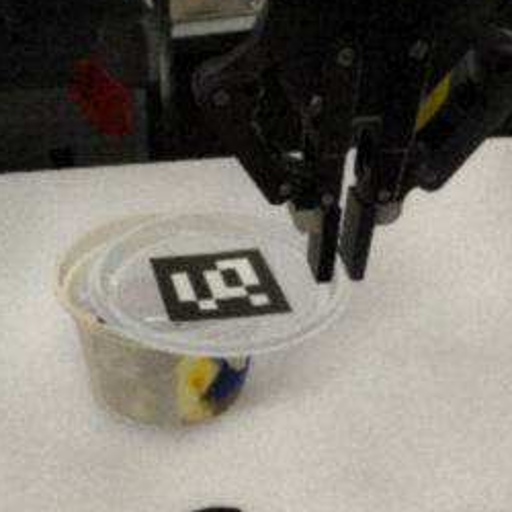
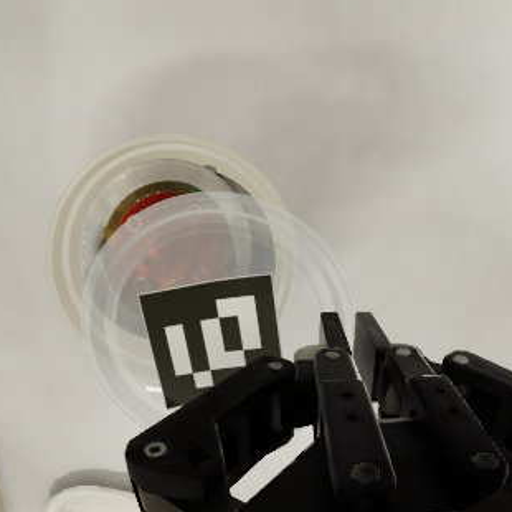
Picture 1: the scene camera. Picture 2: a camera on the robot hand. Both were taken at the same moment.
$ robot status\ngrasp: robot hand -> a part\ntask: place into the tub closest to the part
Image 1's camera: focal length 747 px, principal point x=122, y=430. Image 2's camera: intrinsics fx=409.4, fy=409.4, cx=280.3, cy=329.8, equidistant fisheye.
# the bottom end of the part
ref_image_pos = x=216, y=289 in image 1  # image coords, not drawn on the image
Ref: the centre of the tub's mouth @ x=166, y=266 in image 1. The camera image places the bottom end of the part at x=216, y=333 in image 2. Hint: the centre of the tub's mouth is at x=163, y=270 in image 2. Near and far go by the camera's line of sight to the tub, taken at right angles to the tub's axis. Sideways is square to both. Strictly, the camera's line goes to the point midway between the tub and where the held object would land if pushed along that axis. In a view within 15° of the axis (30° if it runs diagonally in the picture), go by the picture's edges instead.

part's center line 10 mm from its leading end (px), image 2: x=213, y=342
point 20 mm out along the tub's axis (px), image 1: x=165, y=230
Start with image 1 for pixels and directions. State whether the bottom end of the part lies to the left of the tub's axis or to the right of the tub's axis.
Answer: right
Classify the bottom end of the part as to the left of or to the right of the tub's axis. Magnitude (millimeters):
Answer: right, 24 mm
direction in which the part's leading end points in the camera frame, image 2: [-0.04, -0.38, 0.92]
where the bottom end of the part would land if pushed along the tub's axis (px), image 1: x=216, y=295
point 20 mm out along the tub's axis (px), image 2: x=151, y=283
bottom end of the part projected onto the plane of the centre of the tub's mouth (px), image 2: x=217, y=329
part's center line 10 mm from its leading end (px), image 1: x=217, y=270
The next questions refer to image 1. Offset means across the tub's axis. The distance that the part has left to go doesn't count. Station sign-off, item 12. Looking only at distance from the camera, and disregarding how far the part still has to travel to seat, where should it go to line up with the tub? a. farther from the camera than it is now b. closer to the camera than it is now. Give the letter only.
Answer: a
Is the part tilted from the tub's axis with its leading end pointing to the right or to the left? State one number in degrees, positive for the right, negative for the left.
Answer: 0.1
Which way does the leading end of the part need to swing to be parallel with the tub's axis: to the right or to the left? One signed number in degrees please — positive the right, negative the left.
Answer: -0.1
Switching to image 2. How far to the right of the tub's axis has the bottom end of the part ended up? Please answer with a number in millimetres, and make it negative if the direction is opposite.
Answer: 33
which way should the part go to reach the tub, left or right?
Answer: left
